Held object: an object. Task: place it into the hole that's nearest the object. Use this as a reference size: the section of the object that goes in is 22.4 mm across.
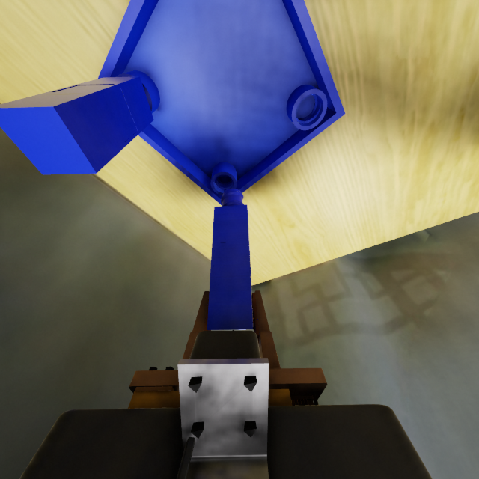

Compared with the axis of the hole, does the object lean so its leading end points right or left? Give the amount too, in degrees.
left, 1.0°
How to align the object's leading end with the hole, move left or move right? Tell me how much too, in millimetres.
left, 10 mm
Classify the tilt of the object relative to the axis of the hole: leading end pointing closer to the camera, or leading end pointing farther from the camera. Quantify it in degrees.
closer, 15.2°
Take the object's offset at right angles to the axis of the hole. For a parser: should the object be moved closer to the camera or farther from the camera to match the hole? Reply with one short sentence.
It should be moved farther from the camera.
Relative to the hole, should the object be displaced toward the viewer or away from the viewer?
Away from the viewer
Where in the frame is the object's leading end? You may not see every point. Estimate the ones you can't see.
(232,195)
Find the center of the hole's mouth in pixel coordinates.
(223,184)
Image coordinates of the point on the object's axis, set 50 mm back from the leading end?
(232,238)
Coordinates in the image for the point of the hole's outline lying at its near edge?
(223,174)
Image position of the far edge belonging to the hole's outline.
(223,193)
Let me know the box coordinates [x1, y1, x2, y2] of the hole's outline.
[213, 174, 233, 193]
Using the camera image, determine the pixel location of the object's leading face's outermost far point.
(232,201)
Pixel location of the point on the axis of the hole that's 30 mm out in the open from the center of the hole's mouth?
(222,198)
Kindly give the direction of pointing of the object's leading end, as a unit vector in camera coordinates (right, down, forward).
[-0.02, -0.89, 0.46]
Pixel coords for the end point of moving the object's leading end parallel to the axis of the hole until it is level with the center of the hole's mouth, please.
(232,176)
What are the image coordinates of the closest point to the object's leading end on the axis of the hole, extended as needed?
(222,203)
